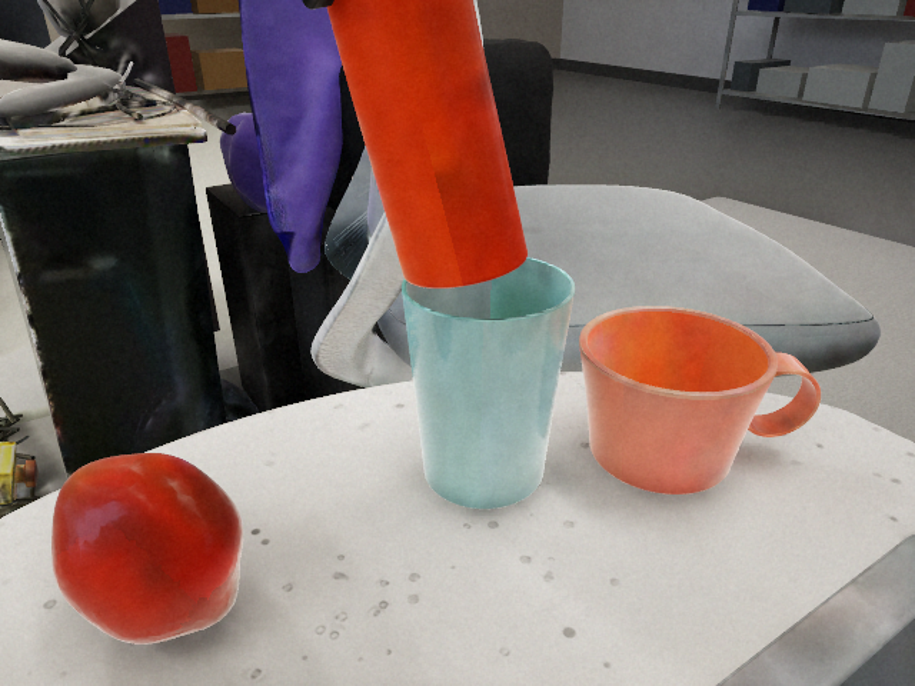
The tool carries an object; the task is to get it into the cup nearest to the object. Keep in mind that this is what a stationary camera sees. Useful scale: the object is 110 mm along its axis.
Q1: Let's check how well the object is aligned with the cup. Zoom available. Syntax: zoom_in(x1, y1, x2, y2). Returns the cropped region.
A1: zoom_in(260, 0, 810, 550)
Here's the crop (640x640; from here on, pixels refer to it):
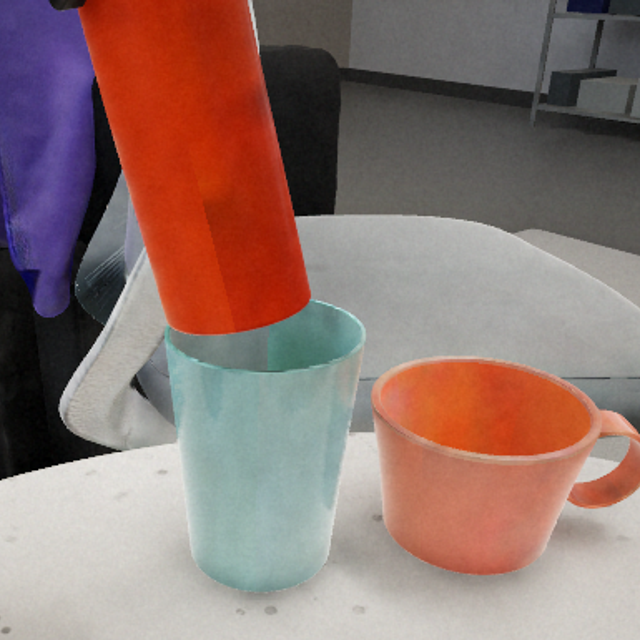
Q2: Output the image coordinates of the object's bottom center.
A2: (239, 310)
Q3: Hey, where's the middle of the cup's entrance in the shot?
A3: (265, 329)
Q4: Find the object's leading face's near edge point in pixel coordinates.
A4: (236, 334)
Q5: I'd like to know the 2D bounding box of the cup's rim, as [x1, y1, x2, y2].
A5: [169, 296, 361, 371]
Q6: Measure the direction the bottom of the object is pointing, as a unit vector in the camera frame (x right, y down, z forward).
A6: [0.18, 0.90, 0.39]
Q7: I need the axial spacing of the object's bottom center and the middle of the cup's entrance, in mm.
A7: 6.2
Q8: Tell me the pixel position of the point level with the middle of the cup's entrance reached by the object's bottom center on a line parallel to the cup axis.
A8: (239, 335)
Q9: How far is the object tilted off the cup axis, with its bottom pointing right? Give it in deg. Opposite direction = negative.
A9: 10
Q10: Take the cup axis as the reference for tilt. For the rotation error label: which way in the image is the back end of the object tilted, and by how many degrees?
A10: Left, 10°
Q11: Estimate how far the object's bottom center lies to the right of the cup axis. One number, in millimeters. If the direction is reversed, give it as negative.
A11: -6.2
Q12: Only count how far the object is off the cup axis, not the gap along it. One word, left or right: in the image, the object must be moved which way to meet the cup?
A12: right
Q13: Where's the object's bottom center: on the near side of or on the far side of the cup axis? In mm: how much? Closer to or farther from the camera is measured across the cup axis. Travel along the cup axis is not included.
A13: 3.4 mm to the near side
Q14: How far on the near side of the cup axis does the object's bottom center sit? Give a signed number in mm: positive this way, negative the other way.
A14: 3.4
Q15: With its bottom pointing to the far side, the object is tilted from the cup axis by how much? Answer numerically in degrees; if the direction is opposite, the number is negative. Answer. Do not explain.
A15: -4
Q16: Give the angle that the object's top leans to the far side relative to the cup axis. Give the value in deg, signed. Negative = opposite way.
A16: 4
